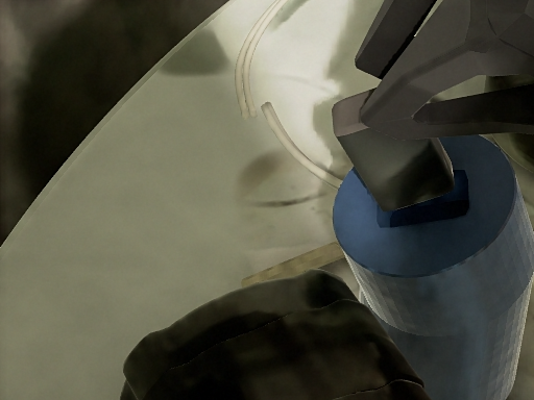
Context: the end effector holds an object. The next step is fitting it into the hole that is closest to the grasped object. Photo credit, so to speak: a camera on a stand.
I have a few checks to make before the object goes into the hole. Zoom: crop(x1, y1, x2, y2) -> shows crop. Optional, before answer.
crop(280, 40, 480, 240)
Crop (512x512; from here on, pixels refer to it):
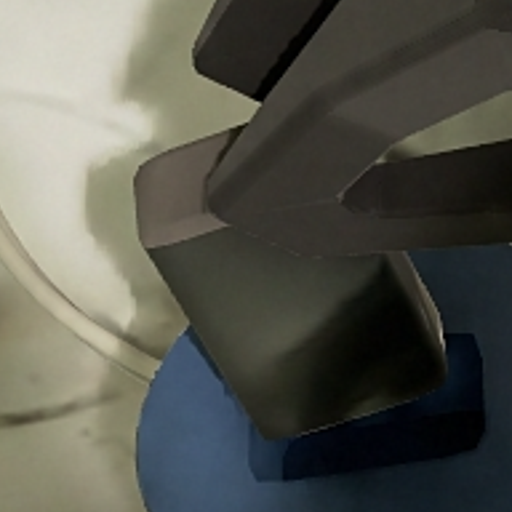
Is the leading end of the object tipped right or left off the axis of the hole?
right
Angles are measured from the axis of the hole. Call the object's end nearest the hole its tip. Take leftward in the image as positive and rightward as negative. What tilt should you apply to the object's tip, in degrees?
6°
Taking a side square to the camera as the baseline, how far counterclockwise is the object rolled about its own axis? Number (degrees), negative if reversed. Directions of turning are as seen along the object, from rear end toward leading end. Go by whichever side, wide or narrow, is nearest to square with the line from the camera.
-17
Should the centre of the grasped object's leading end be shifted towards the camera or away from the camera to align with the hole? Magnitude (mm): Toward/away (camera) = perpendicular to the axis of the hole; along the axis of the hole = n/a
0.2 mm towards
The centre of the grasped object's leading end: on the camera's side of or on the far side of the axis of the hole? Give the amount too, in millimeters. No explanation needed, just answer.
0.2 mm to the far side
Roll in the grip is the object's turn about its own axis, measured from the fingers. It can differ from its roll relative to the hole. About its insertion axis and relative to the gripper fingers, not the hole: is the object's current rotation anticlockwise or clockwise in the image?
anticlockwise
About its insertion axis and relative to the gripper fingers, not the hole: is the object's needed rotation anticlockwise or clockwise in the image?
clockwise
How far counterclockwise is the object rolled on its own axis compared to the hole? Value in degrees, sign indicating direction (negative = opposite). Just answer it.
6
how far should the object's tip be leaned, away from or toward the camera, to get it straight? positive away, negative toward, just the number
+2°
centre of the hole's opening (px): (365, 407)
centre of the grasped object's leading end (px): (352, 379)
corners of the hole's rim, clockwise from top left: (250, 364), (481, 327), (485, 451), (248, 487)
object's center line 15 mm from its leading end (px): (303, 296)
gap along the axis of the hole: 4.9 mm
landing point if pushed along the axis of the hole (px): (363, 406)
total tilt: 6°
